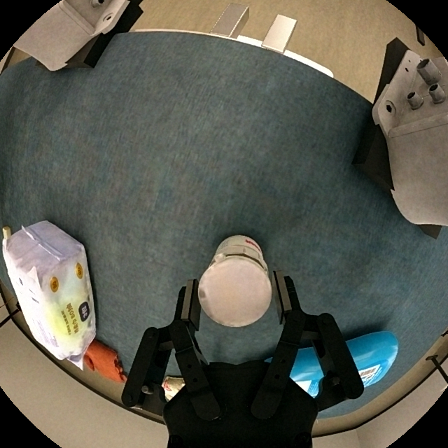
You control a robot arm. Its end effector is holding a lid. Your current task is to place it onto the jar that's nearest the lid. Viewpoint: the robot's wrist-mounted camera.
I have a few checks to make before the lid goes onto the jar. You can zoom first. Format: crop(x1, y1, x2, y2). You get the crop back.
crop(180, 200, 310, 330)
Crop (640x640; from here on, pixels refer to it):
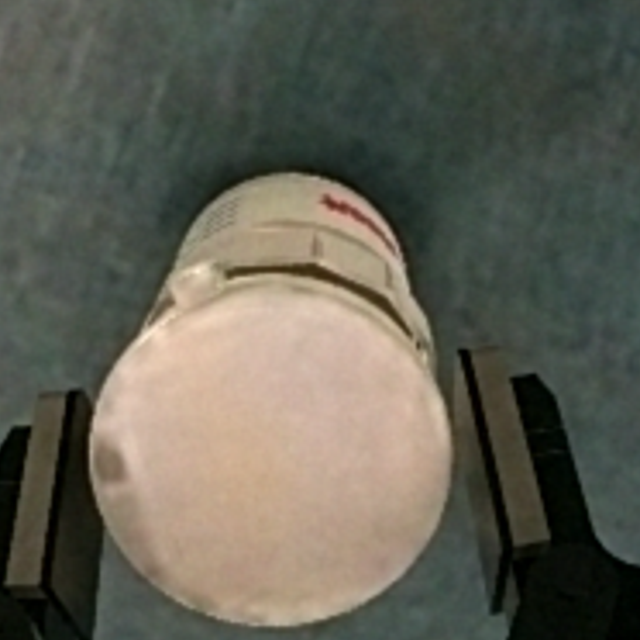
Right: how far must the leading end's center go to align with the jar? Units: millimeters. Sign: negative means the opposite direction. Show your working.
Leading end at (273, 440), jar at (281, 395)
Gap along the axis ≈ 9.4 mm
Pushed straight on, it lands at (276, 407)
Its miss has a component of 4.5 px left
Scale that way ≈ 6.1 px/mm
Offset = 4.5 / 6.1 = 0.7 mm
Answer: 0.7
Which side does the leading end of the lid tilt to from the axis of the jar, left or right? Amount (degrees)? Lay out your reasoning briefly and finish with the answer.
Leading end at (273, 440)
10 mm back along its center line: (270, 460)
If it were straight, that would be at (270, 478)
The difference has a component of 1.9 px left
At about 6.85 px/mm, that's 1.9 / 6.85 = 0.3 mm
Its back end leans asin(0.3 / 10) = 2° that way, so its leading end points right
Answer: 2° right
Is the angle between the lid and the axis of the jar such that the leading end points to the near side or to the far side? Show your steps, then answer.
If it were straight, the lid would be seen about 35° from end-on
It's seen about 17° from end-on
Its back end leans 35 - 17 = 18° to the near side, so its leading end points to the far side
Answer: far side
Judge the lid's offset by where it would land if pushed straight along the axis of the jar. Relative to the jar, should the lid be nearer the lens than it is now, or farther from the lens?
Nearer
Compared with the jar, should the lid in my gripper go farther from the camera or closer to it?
It should go closer to the camera.
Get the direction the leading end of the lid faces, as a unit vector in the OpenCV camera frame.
[0.11, 0.04, 0.99]
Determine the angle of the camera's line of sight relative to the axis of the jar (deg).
32
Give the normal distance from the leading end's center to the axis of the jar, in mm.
2.6
